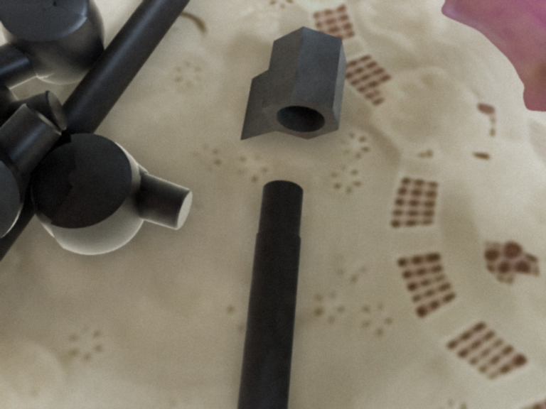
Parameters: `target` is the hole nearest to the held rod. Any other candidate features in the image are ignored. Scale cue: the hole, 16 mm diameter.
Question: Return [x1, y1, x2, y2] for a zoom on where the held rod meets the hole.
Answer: [160, 50, 440, 330]
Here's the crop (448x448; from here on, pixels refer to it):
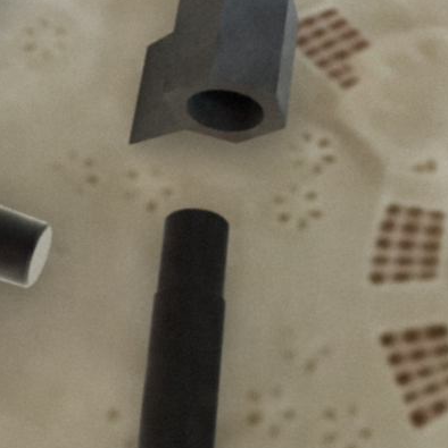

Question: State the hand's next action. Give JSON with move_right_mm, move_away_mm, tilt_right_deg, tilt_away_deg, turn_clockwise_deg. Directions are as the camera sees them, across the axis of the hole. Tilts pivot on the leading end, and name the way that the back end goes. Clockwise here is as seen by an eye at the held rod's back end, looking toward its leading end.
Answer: {"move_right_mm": 2.1, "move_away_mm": -2.3, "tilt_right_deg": -3, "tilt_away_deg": 1, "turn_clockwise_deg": 0}

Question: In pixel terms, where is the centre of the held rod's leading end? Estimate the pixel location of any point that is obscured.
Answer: (197, 221)

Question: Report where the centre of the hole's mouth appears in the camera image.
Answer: (224, 111)

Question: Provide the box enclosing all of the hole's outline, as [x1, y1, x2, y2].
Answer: [186, 89, 264, 131]

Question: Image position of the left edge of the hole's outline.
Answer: (185, 105)

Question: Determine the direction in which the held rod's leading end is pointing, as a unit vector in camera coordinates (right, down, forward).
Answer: [0.09, -0.92, 0.39]

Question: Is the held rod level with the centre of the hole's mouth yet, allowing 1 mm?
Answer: No

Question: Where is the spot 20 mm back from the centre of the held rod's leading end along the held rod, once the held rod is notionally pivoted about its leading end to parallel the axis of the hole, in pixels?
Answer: (182, 317)

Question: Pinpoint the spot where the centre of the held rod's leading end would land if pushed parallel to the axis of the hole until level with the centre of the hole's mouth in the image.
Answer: (213, 115)
